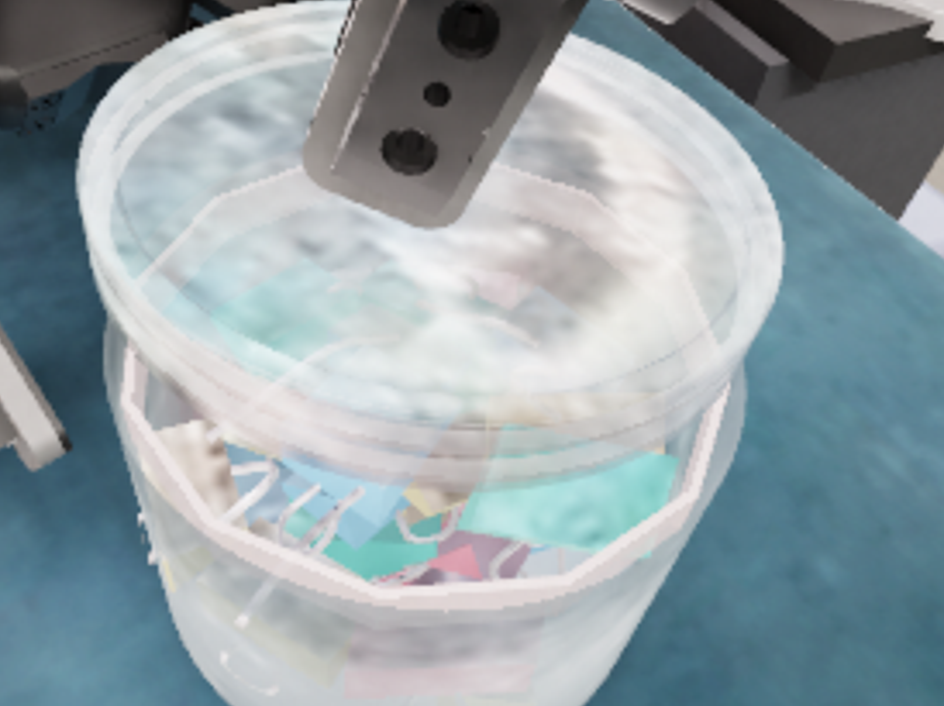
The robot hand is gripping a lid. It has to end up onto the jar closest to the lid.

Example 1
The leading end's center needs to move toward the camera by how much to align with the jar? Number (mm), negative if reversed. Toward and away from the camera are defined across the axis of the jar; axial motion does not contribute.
13.3

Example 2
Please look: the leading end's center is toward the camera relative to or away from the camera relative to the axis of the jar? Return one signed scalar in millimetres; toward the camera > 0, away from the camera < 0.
-13.3

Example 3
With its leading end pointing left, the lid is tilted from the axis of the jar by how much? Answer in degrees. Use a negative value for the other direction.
2

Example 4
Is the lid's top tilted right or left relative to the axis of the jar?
right

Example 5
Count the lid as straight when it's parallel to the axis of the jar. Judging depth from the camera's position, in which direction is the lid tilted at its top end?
Away from the camera's position

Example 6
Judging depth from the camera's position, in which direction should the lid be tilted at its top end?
Toward the camera's position

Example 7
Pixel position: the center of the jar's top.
[430, 330]

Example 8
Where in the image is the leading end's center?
[431, 229]

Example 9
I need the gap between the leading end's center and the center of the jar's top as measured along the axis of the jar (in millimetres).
8.9 mm

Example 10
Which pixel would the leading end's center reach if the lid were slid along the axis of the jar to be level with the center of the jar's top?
[426, 271]
